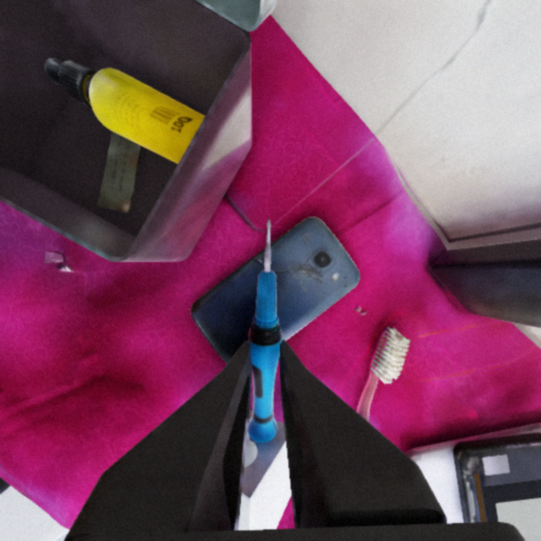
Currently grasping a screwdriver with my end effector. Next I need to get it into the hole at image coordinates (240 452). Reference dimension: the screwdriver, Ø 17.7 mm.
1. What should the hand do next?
Tilt the screwdriver's back end 15.7 degrees further from the camera, pivoting on its leading end. Shift the screwdriver 12.2 mm to the left and 10.3 mm nearer to the camera. Then guide it straight in.

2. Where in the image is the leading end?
(262, 428)

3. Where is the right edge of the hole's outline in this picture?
(257, 451)

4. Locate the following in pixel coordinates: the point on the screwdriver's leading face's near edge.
(262, 444)

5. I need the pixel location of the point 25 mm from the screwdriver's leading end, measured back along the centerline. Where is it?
(263, 395)

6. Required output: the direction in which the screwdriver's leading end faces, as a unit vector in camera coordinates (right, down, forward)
[-0.03, 0.96, 0.28]

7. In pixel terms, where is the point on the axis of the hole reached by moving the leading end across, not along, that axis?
(240, 443)

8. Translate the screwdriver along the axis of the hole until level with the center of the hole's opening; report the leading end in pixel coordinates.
(262, 436)
